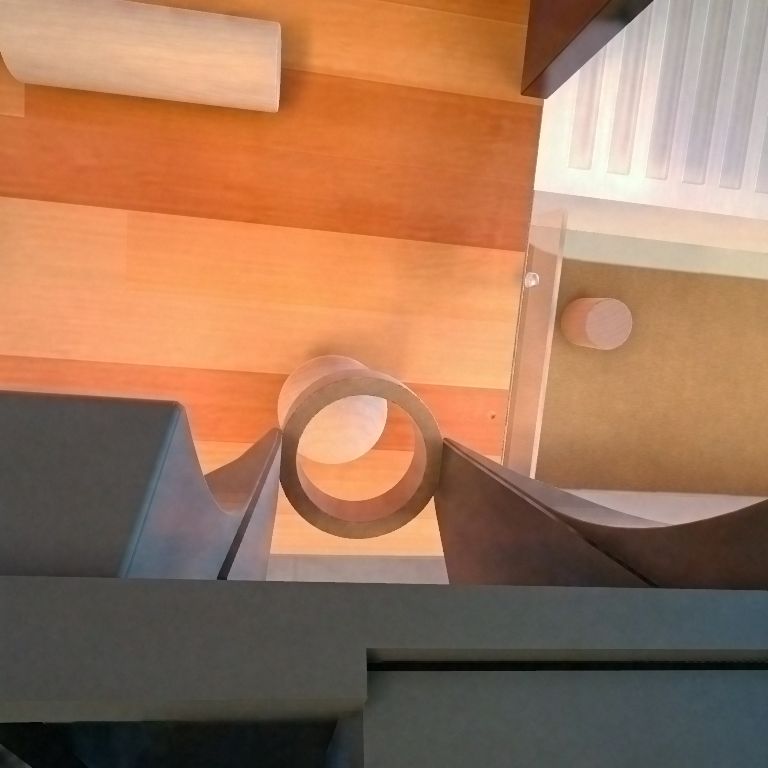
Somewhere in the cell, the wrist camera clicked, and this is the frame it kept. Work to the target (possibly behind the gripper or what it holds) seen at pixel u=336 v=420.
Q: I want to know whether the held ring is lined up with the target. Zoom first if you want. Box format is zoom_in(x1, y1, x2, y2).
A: zoom_in(290, 330, 500, 540)
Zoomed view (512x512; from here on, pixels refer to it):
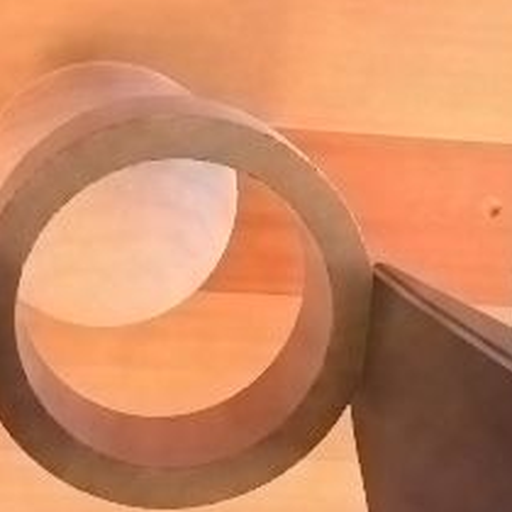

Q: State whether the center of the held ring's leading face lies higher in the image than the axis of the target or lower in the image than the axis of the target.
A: Higher

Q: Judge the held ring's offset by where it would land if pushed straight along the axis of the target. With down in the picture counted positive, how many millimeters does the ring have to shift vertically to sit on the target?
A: 2.6 mm

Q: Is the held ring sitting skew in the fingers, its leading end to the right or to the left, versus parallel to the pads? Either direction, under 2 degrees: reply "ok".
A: ok

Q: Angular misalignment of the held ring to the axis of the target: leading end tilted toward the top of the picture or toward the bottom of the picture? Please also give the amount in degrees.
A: 0 degrees

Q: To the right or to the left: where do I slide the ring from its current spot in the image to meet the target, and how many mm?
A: To the left, 2.9 mm

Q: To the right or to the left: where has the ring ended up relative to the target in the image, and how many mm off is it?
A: To the right, 2.9 mm
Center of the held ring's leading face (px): (162, 278)
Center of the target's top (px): (112, 220)
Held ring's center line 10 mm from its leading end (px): (171, 302)

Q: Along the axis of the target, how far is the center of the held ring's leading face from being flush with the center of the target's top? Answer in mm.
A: Unclear when looking along the axis: roughly 35 to 56 mm. A side view would settle it.
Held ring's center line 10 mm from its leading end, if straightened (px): (172, 301)
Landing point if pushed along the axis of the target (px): (132, 201)
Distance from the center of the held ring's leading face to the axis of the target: 3.9 mm
